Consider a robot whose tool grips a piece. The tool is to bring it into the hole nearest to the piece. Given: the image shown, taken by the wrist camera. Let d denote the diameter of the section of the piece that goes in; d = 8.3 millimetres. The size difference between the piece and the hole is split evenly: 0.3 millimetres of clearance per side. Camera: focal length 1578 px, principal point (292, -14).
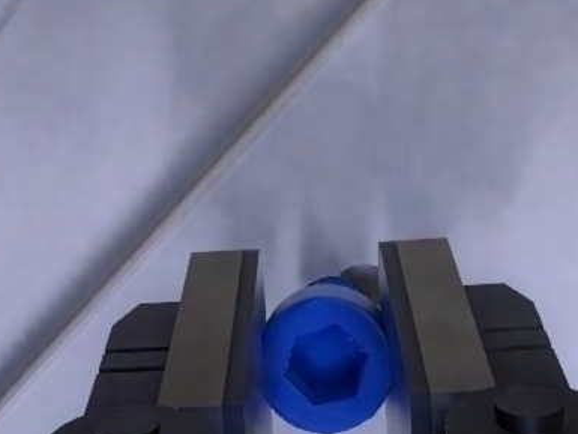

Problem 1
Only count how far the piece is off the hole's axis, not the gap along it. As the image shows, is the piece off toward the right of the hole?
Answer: No
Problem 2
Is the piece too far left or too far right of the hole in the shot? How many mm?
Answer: Left, 4 mm
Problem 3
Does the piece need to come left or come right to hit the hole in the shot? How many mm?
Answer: Right, 4 mm
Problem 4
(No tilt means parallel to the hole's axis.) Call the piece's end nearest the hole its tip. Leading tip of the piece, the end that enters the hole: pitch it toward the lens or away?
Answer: Toward the lens
